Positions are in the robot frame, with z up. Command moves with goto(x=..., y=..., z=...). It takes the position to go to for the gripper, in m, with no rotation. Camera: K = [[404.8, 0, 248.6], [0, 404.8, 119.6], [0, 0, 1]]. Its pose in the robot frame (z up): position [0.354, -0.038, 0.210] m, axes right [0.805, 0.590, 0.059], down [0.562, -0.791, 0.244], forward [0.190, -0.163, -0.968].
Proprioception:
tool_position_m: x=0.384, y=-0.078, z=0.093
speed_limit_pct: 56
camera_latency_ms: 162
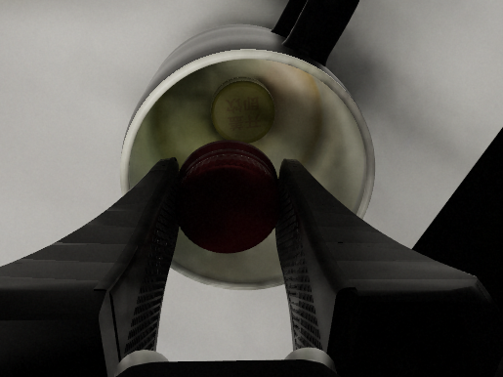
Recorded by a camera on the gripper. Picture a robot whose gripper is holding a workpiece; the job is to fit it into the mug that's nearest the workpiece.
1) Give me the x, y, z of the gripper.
x=0.384, y=-0.078, z=0.093

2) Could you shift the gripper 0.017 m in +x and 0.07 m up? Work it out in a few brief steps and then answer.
Now at x=0.384, y=-0.078, z=0.093
Move by x=0.017, y=0.000, z=0.070
x: 0.384 + 0.017 = 0.401
y: -0.078 + 0.000 = -0.078
z: 0.093 + 0.070 = 0.163
Final answer: goto(x=0.401, y=-0.078, z=0.163)

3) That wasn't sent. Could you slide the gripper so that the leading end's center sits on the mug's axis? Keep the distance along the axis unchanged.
goto(x=0.390, y=-0.074, z=0.093)
